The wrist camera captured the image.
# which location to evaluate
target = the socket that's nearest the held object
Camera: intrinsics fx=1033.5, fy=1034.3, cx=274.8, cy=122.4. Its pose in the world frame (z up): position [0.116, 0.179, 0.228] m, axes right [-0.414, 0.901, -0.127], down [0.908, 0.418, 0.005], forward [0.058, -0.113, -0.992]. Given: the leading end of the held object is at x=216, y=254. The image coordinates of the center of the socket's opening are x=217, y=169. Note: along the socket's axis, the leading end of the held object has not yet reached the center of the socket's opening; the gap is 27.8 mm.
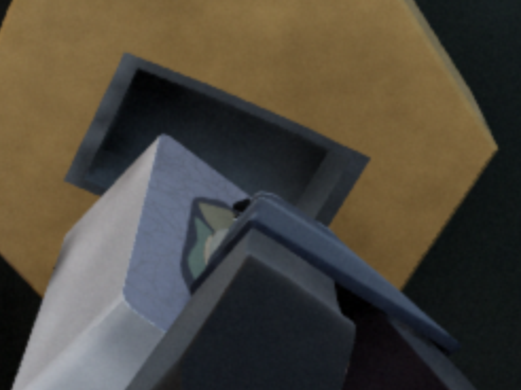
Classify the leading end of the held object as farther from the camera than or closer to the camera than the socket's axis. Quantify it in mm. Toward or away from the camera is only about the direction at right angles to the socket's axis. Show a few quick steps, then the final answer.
Leading end at x=216, y=254, socket at x=217, y=169
Gap along the axis ≈ 27.8 mm
Pushed straight in, it lands at x=218, y=157
Its miss has a component of 11.8 px closer to the camera
Scale that way ≈ 5.24 px/mm
Offset = 11.8 / 5.24 = 2.3 mm
=> 2.3 mm closer
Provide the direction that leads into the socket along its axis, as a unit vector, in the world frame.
[-0.35, -0.33, -0.87]
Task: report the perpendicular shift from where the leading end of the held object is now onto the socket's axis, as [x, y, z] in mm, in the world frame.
[2.0, 0.5, -1.0]
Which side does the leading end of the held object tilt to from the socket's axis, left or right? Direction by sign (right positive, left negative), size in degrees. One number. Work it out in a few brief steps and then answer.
Leading end at x=216, y=254
10 mm back along its center line: x=211, y=298
If it were straight, that would be at x=216, y=298
The difference has a component of 4.2 px left
At about 7.54 px/mm, that's 4.2 / 7.54 = 0.6 mm
Its rear end leans asin(0.6 / 10) = 3° that way, so its leading end points right
=> 3
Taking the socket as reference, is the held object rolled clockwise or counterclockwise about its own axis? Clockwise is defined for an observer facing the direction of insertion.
clockwise
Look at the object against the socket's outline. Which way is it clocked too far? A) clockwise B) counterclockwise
A
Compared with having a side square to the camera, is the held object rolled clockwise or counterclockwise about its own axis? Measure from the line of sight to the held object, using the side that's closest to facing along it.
clockwise
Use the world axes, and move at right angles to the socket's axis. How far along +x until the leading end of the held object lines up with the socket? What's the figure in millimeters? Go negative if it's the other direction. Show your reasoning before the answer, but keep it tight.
Move right ≈ -0.2 mm, along [-0.39, 0.90, -0.18]
Move farther from the camera ≈ 2.3 mm, along [0.85, 0.28, -0.45]
x: -0.2 × -0.39 + 2.3 × 0.85 = 2.0 mm
=> 2.0
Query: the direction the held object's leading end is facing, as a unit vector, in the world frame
[-0.38, -0.28, -0.88]
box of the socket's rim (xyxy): [82, 65, 352, 262]
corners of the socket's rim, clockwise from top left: x=139, y=65, x=352, y=157, x=287, y=262, x=82, y=181
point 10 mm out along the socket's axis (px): x=216, y=201
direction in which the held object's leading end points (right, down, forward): [0.02, -0.47, 0.88]
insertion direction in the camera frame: [-0.04, -0.46, 0.88]
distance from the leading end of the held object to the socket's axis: 2.3 mm
